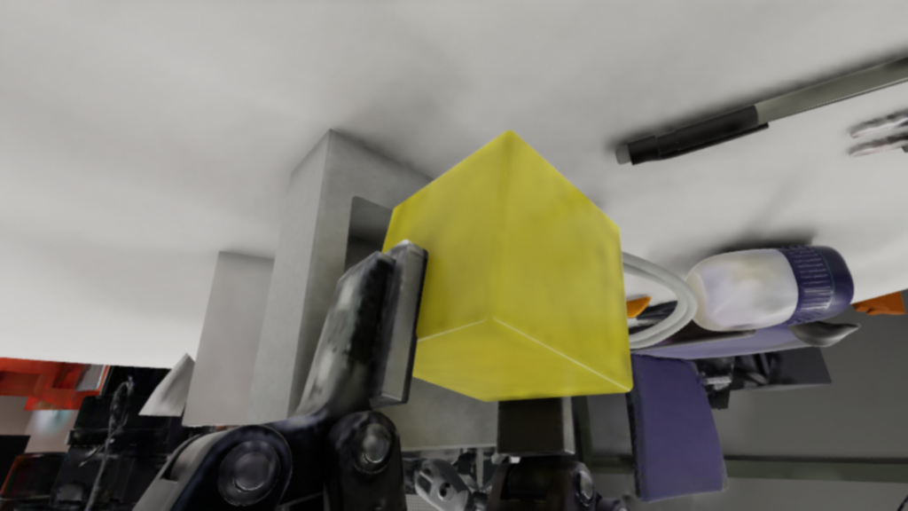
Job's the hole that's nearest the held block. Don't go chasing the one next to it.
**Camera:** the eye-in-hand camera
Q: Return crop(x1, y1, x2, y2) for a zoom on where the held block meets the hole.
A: crop(160, 71, 600, 511)
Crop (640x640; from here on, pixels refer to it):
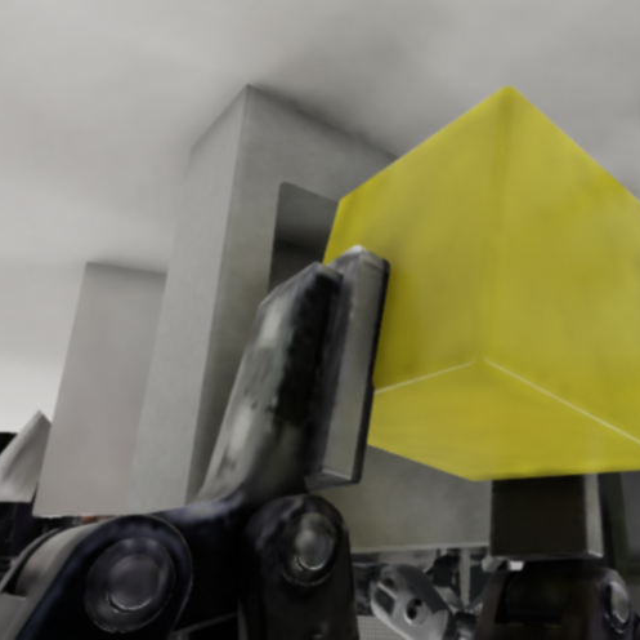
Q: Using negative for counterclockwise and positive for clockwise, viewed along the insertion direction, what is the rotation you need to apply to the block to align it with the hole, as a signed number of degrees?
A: -12°
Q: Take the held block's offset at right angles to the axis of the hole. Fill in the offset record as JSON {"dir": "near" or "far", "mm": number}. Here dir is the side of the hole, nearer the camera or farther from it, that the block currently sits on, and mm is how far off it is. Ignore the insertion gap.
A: {"dir": "near", "mm": 8}
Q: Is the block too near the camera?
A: Yes
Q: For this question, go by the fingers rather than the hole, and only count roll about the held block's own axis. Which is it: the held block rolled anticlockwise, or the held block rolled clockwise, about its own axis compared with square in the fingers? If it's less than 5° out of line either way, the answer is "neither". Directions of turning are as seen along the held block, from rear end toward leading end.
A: neither
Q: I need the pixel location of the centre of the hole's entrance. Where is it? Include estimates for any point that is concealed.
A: x=362, y=300
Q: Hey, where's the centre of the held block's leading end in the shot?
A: x=405, y=340
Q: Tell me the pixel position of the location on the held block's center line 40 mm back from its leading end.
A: x=552, y=290
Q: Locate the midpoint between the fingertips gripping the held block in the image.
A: x=455, y=317
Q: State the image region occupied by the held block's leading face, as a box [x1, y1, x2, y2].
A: [276, 197, 491, 483]
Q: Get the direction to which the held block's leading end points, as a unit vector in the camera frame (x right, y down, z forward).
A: [-0.66, 0.30, 0.69]
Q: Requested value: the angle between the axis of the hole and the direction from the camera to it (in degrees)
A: 39°
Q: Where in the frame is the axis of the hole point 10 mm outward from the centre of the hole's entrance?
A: x=386, y=290
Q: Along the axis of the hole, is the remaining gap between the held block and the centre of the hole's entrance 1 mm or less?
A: no
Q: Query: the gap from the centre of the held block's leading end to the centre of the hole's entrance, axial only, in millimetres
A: 19 mm
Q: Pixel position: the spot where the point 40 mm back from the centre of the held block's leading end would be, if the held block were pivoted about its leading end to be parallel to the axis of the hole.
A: x=553, y=292
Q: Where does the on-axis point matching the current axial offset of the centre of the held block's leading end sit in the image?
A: x=409, y=279
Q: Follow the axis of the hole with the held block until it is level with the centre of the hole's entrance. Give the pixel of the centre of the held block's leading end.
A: x=356, y=356
